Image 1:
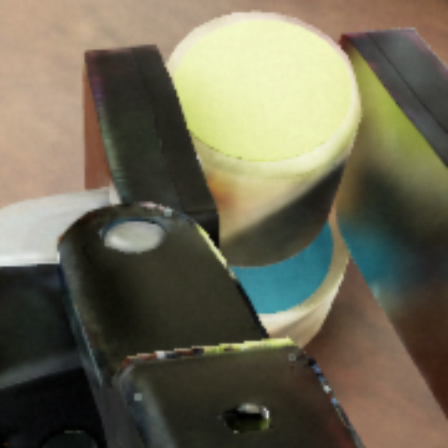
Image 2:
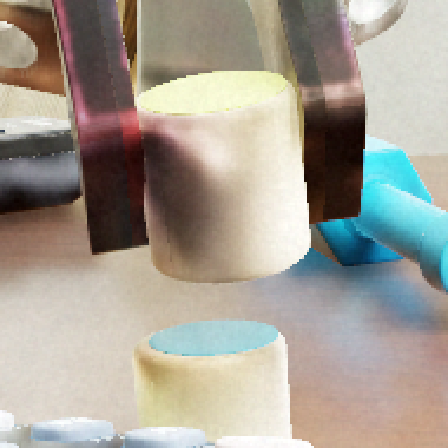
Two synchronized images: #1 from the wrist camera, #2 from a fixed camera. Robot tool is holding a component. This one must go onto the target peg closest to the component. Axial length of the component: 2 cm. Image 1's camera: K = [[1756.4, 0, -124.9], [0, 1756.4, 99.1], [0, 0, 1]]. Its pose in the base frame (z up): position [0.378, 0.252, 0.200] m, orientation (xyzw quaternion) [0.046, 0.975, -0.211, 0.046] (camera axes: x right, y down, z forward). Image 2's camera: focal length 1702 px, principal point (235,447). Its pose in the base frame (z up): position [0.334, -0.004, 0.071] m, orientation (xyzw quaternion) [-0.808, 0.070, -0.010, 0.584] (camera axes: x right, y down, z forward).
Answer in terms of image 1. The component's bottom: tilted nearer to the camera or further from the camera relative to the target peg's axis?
nearer
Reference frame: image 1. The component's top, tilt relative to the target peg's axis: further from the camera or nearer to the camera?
further
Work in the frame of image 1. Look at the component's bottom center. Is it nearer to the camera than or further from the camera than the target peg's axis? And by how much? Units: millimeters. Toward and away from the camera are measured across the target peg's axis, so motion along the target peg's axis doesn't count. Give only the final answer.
0 mm
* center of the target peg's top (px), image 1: (264,233)
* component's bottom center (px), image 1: (239,190)
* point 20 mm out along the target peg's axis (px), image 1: (283,163)
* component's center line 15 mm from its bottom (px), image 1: (257,112)
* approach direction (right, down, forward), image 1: [0.11, 0.41, 0.91]
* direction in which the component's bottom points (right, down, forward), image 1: [0.06, 0.54, 0.84]
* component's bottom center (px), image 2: (231,256)
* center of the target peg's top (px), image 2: (207,338)
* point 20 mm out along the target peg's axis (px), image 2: (195,168)
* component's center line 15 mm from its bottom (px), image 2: (216,130)
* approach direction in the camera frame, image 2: [0.07, 0.95, 0.32]
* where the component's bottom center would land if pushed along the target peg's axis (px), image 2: (236,338)
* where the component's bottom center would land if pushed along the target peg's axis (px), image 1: (231,223)
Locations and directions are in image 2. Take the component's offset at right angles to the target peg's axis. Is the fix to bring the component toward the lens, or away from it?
Away from the lens, 1 mm.
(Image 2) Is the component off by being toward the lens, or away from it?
Toward the lens, 1 mm.
